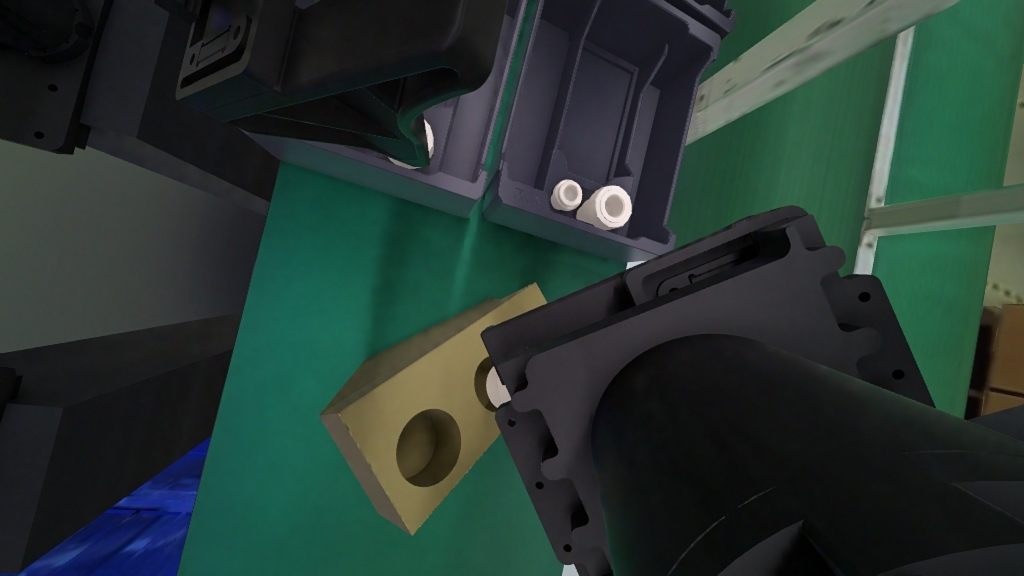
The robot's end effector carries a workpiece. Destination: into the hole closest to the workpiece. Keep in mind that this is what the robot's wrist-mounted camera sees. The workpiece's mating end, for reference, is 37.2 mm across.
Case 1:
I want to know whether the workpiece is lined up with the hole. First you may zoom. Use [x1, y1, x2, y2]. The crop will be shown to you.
[440, 320, 550, 430]
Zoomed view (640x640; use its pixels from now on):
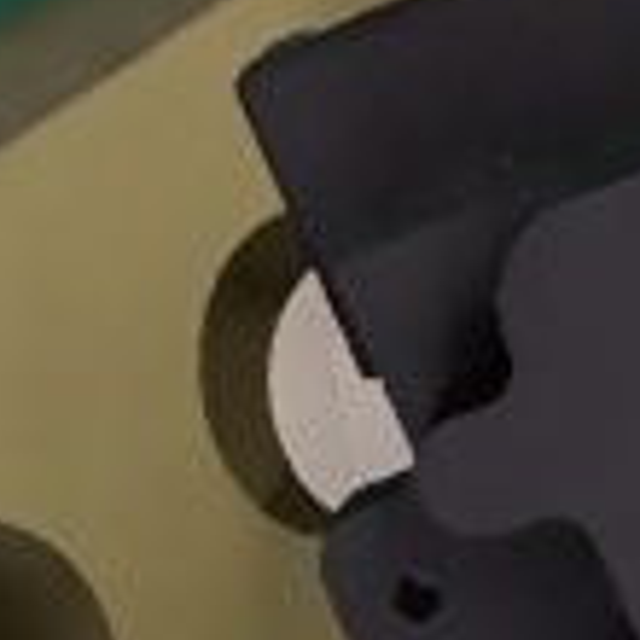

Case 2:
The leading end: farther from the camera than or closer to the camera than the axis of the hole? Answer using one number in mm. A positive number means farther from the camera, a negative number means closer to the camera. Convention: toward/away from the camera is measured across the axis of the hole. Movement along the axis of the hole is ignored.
-2.1

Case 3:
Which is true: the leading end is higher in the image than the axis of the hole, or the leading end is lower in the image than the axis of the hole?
lower

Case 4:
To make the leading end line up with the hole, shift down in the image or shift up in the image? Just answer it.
up

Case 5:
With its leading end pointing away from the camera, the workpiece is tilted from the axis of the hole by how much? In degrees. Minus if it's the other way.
-1

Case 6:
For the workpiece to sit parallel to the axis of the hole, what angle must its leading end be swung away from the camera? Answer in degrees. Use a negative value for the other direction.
+1
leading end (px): (370, 384)
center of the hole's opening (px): (334, 365)
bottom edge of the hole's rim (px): (356, 536)
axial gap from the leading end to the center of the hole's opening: 9.1 mm
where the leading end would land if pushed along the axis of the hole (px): (323, 391)
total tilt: 1 degree
